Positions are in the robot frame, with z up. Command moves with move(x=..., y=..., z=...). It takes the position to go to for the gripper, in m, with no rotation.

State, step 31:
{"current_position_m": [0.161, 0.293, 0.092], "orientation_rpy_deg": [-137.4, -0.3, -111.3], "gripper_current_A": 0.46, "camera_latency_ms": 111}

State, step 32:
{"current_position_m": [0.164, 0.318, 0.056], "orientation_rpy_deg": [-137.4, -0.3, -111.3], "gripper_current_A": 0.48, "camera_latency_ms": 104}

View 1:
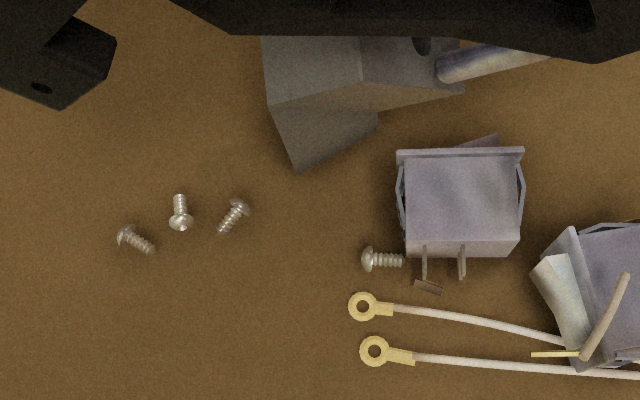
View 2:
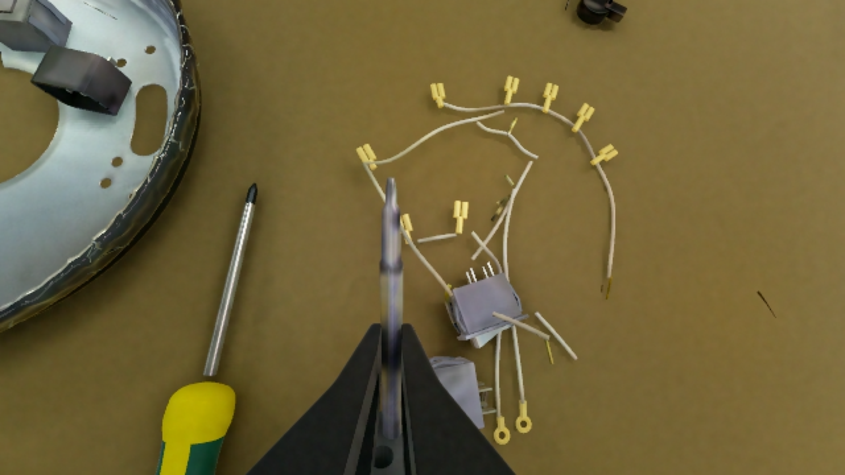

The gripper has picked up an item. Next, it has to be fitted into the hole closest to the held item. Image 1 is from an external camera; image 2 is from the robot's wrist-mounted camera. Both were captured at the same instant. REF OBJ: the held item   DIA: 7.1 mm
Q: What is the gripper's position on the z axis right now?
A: 0.056
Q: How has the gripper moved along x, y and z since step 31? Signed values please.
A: [0.003, 0.025, -0.036]
